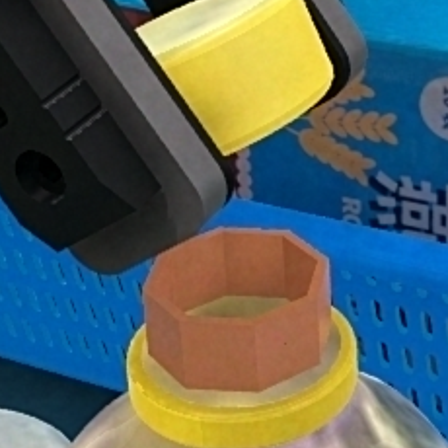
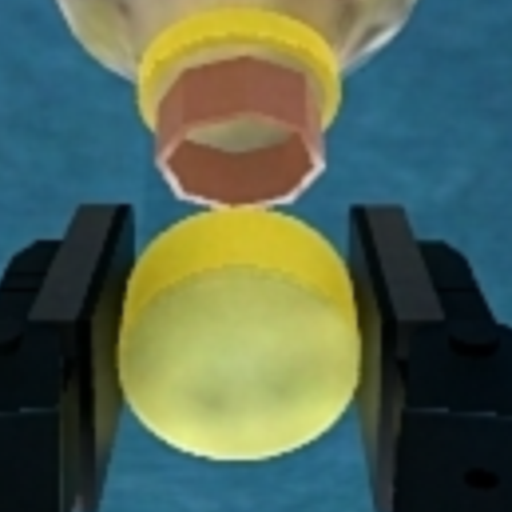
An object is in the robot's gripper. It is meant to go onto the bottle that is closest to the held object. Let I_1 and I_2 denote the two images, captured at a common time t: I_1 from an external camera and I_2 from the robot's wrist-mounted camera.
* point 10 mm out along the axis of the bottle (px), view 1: [231, 205]

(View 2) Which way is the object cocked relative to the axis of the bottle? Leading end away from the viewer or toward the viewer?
away

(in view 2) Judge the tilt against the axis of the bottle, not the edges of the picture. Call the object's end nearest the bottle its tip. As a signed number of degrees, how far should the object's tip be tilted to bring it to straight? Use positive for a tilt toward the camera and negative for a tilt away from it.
+24°
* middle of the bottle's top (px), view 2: [240, 164]
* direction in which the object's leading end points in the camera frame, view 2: [-0.04, -0.41, 0.91]

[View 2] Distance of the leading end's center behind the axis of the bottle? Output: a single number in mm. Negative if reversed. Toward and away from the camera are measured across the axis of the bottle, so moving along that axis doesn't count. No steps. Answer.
0
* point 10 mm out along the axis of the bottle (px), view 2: [241, 224]
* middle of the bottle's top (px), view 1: [236, 273]
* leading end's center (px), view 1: [226, 126]
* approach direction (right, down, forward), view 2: [-0.04, -0.74, 0.68]
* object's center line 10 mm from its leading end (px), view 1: [192, 52]
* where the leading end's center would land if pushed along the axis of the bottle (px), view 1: [237, 276]
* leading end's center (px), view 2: [239, 300]
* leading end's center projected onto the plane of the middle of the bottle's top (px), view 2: [237, 165]
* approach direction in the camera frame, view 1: [0.03, 0.92, 0.40]
